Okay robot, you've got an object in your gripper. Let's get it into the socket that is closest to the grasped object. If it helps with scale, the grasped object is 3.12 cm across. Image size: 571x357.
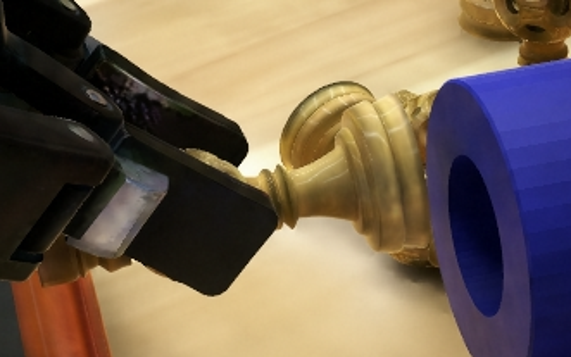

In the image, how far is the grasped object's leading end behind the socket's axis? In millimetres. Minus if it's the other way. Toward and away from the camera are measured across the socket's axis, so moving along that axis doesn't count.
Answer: 8.1
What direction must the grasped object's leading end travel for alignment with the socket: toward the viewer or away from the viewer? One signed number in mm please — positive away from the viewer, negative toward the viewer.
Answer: -8.1
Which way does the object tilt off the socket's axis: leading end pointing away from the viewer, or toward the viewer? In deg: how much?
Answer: Toward, 3°
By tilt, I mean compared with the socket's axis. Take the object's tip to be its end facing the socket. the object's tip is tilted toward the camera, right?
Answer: yes
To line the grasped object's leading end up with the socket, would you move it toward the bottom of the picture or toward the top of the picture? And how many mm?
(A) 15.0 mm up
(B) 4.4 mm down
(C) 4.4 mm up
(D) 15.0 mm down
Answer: D
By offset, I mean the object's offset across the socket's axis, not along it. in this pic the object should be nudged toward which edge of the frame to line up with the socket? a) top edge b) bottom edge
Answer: b
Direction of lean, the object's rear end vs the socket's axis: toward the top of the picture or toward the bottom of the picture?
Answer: Down
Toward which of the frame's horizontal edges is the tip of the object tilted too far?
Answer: Toward the top edge
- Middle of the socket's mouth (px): x=474, y=236
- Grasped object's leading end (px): x=406, y=170
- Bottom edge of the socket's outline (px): x=489, y=317
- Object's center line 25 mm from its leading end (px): x=284, y=198
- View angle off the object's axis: 78°
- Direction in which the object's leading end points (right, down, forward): [0.97, -0.22, 0.09]
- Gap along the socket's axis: 8.8 mm
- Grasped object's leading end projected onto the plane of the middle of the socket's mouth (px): x=449, y=163
